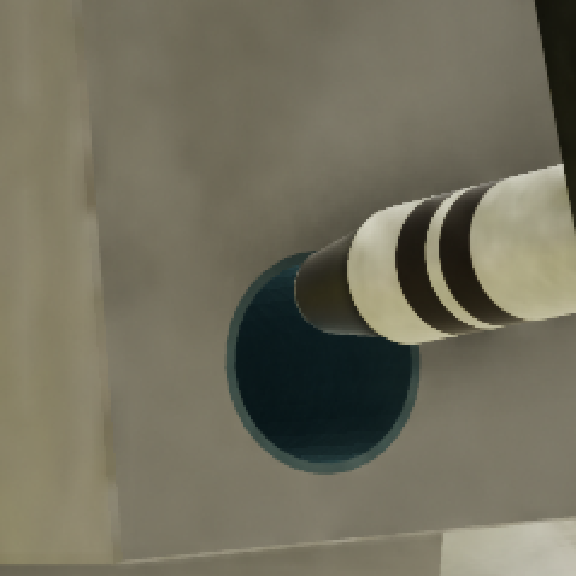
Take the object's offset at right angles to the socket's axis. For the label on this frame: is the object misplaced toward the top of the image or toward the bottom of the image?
Top
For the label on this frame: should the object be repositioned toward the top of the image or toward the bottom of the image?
Bottom
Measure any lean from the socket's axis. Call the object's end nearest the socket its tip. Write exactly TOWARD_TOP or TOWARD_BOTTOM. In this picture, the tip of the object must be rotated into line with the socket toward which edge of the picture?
TOWARD_TOP
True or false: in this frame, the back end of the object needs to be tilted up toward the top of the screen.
False
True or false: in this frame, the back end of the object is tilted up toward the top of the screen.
True
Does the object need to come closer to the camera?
No.
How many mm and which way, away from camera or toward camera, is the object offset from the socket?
5.7 mm toward the camera.
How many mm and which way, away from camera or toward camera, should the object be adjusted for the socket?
5.7 mm away from the camera.
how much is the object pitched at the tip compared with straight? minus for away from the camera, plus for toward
+4°
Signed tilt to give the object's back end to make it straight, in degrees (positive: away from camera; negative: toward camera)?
-4°
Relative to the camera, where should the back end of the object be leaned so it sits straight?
Toward the camera
